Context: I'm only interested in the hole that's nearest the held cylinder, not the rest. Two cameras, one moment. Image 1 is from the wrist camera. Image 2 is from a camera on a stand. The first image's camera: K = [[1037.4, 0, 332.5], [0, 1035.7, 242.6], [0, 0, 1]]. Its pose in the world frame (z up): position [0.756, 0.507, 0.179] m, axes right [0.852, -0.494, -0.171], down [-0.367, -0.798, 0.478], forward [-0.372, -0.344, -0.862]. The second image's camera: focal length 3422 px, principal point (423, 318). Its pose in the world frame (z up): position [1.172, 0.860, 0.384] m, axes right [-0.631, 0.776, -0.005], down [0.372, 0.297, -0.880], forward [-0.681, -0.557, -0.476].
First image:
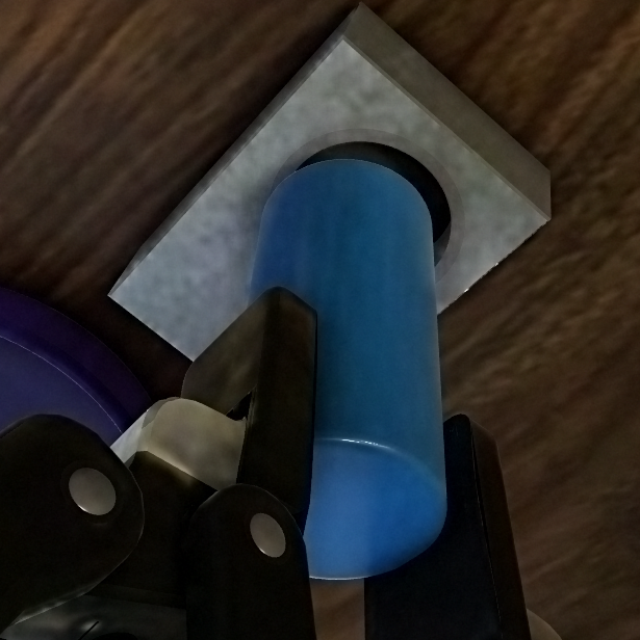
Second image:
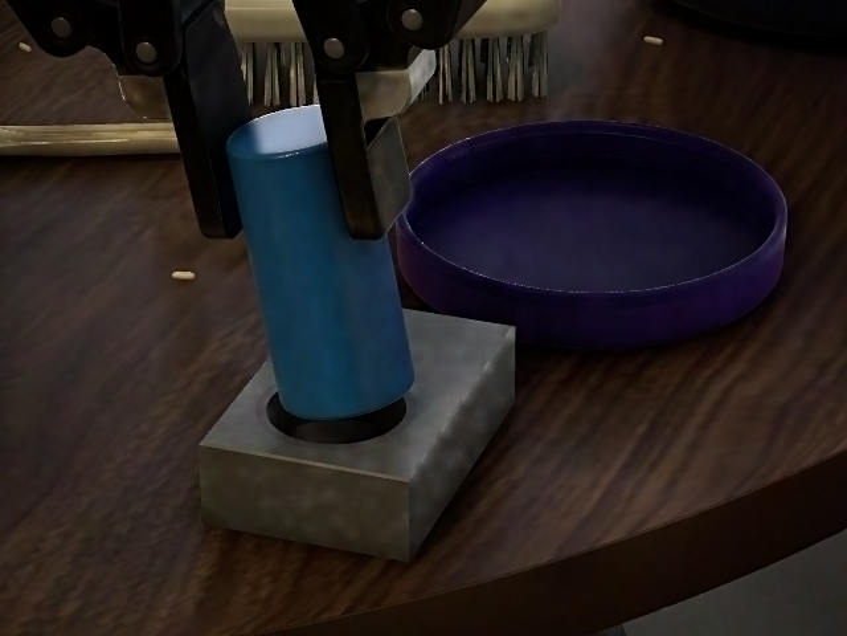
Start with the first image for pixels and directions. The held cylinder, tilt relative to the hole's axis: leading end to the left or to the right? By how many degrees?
Left, 9°

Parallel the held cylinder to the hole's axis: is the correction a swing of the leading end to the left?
No

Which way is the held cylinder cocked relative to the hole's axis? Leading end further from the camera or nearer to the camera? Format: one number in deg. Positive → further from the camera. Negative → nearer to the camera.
-7
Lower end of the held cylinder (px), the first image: (346, 227)
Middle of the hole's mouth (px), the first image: (365, 220)
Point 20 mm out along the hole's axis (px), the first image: (346, 278)
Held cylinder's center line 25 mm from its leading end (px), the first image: (341, 326)
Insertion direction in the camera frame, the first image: [0.17, -0.48, 0.86]
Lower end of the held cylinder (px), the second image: (348, 391)
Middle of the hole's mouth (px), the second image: (336, 408)
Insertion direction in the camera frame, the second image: [0.01, 0.88, 0.48]
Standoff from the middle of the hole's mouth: 3.9 mm
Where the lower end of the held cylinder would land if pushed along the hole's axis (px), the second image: (348, 407)
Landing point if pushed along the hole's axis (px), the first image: (350, 217)

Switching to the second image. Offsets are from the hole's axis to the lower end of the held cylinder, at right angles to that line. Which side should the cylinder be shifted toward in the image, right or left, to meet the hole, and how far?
Left, 2.6 mm
